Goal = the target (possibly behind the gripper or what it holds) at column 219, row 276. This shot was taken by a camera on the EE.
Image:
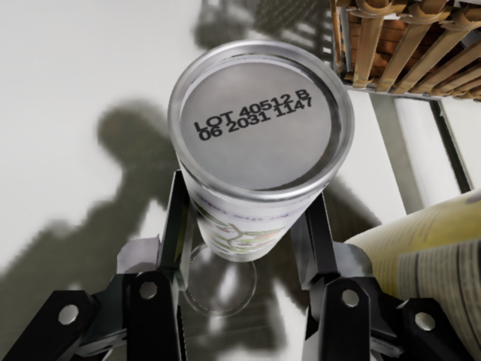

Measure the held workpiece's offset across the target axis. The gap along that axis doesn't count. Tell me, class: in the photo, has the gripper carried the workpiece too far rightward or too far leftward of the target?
It has carried it too far rightward.
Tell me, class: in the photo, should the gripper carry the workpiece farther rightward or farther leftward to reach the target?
It should carry it farther leftward.
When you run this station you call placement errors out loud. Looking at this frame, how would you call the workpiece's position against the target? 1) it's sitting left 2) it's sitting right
2
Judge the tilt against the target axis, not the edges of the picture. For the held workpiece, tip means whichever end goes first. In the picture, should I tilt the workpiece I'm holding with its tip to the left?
Yes
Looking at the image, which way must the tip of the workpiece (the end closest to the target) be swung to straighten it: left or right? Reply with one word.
left
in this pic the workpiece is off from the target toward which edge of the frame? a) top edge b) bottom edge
a
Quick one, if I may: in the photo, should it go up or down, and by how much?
Down, 25.3 mm
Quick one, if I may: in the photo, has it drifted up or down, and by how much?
Up, 25.3 mm
